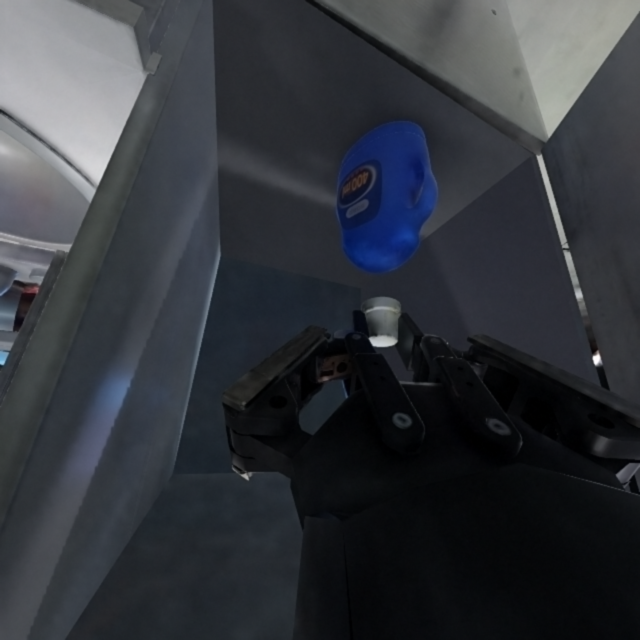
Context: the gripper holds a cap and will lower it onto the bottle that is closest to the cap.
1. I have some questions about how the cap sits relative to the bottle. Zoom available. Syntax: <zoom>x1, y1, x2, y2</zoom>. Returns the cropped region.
<zoom>310, 230, 450, 370</zoom>
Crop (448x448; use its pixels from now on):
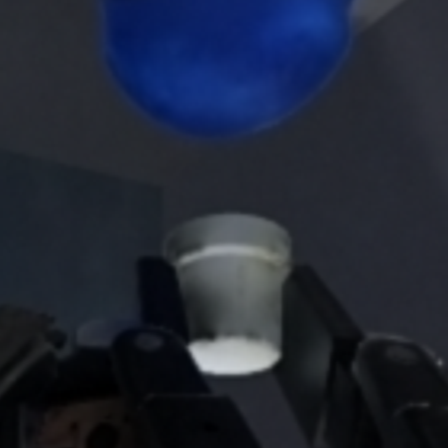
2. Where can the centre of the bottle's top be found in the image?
[233, 123]
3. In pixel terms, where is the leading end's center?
[225, 244]
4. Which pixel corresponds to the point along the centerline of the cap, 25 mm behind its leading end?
[228, 358]
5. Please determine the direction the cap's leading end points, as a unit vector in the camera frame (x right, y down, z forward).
[0.08, -0.90, 0.43]
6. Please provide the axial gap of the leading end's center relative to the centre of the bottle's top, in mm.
28.3 mm
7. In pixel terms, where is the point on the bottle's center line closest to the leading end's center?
[236, 244]
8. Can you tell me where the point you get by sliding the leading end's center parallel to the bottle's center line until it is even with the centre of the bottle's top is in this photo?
[223, 123]
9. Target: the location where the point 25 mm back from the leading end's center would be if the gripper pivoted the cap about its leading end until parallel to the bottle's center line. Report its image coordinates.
[227, 363]
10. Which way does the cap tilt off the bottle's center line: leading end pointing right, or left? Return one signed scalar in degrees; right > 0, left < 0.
0
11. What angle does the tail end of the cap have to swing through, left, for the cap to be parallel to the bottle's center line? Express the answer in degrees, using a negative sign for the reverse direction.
0
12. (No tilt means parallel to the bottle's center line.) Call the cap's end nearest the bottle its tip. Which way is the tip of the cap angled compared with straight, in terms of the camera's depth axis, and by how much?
Away from the camera, 7°
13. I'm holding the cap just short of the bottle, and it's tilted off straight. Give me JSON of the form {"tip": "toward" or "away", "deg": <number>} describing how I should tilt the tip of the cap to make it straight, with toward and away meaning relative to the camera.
{"tip": "toward", "deg": 7}
